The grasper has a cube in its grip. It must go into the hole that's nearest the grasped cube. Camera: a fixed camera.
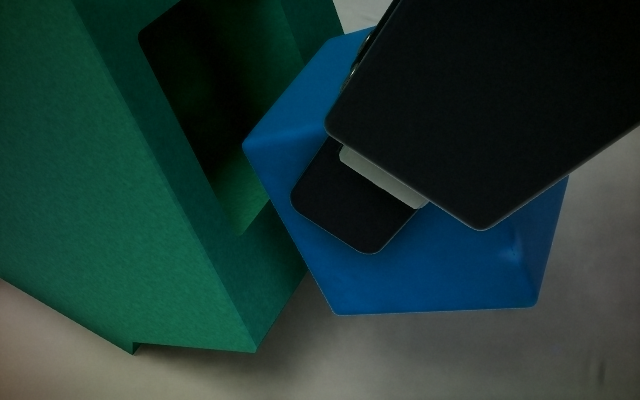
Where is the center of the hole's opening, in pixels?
(247, 87)
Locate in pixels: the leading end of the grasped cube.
(329, 173)
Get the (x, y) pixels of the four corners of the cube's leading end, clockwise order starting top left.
(325, 38), (397, 194), (333, 318), (235, 144)
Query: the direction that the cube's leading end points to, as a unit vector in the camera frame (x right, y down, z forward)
[-0.83, 0.12, 0.55]
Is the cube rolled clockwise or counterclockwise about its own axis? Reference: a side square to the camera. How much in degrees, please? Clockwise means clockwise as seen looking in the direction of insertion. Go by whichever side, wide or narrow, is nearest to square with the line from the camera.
counterclockwise, 30°
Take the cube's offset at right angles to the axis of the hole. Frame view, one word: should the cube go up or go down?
up
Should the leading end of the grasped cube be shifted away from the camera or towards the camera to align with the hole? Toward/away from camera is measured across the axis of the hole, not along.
towards
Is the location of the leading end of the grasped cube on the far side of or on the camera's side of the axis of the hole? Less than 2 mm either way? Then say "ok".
far side
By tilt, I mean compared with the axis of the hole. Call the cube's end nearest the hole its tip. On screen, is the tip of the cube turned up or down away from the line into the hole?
down
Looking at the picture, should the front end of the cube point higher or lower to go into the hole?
higher
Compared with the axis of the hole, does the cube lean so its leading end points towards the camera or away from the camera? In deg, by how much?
away, 1°
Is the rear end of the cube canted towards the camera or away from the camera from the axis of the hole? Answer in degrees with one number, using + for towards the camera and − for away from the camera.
1
